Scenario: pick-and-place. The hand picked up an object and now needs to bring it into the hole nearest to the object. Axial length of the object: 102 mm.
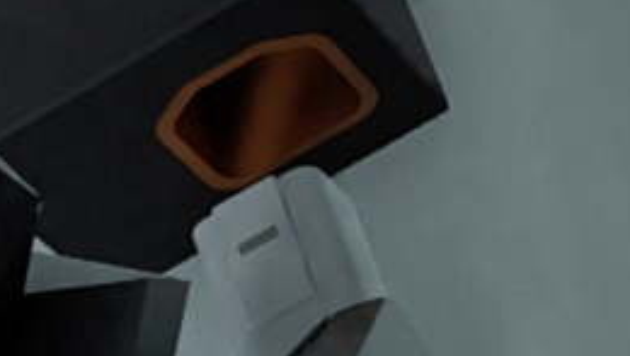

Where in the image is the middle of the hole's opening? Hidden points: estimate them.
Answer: (268, 113)
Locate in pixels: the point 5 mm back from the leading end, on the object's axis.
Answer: (293, 276)
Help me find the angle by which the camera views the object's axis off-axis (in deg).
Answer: 56.1°
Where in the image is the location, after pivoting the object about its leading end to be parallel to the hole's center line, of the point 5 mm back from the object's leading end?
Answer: (292, 274)
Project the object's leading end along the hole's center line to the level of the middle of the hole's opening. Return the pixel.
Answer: (245, 137)
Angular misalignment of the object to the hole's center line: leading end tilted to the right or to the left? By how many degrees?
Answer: left, 0.4°
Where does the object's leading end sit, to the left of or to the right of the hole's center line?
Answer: left
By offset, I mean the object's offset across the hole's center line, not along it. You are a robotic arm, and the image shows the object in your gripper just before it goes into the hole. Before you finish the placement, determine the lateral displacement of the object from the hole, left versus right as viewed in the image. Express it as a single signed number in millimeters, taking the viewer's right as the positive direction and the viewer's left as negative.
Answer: -2.1 mm
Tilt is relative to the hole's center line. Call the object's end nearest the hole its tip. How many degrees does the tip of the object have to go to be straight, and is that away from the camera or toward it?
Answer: 3.1°, away from the camera
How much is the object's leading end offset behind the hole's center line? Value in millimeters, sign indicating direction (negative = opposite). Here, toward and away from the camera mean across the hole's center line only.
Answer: 1.7
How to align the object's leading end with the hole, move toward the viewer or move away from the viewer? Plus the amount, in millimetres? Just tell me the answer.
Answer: toward, 1.7 mm
